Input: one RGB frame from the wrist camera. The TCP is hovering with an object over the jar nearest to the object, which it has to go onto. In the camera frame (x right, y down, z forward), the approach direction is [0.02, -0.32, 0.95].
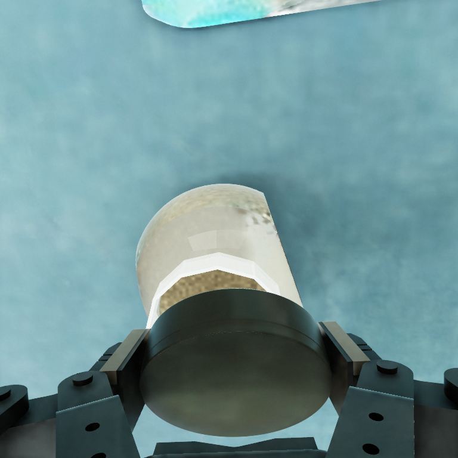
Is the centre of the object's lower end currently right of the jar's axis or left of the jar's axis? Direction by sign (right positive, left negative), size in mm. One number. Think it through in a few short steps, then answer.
Leading end at [234, 349], jar at [217, 331]
Gap along the axis ≈ 10.7 mm
Pushed straight on, it lands at [234, 332]
Its miss has a component of 17.4 px right
Scale that way ≈ 2.46 px/mm
Offset = 17.4 / 2.46 = 7.1 mm
Answer: 7.1
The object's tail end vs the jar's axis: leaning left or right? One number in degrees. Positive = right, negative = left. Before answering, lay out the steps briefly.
Leading end at [234, 349]
10 mm back along its center line: [235, 373]
If it were straight, that would be at [234, 368]
The difference has a component of 1.1 px right
At about 2.84 px/mm, that's 1.1 / 2.84 = 0.4 mm
Its tail end leans asin(0.4 / 10) = 2° that way, so its leading end points left
Answer: 2
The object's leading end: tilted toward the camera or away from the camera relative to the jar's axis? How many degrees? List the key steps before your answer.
If it were straight, the object would be seen about 38° from end-on
It's seen about 55° from end-on
Its tail end leans 55 - 38 = 17° away from the camera, so its leading end points toward the camera
Answer: toward, 17°
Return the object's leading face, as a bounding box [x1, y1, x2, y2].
[147, 287, 321, 395]
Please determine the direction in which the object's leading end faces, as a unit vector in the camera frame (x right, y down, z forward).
[-0.01, -0.58, 0.82]
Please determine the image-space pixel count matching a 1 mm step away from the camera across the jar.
2.1
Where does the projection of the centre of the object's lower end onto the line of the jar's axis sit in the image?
[216, 348]
